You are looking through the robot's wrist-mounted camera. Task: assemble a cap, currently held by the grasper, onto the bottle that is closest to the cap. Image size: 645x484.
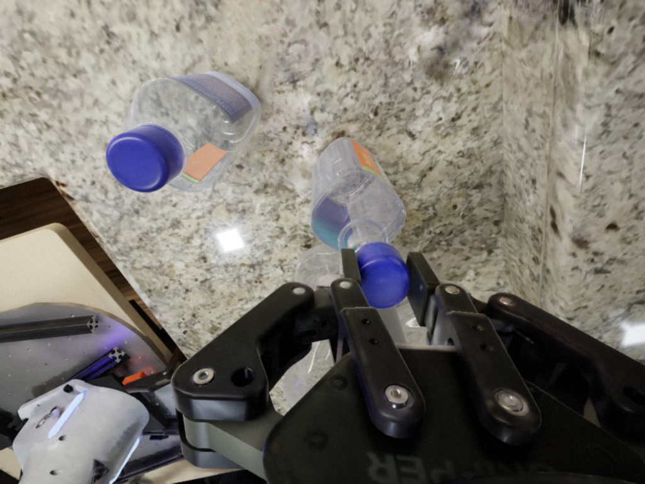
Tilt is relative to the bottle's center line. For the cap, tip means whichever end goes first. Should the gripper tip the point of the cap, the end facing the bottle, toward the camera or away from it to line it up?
Toward the camera
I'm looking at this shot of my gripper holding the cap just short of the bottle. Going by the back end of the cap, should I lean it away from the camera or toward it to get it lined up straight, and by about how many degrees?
Away from the camera, 12.4°
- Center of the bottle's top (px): (367, 257)
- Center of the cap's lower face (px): (375, 266)
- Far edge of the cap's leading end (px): (382, 290)
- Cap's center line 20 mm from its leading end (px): (381, 281)
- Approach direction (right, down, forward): [-0.02, -0.50, 0.86]
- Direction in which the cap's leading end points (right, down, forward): [0.01, -0.30, 0.95]
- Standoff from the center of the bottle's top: 12 mm
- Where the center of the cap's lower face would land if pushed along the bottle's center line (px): (372, 255)
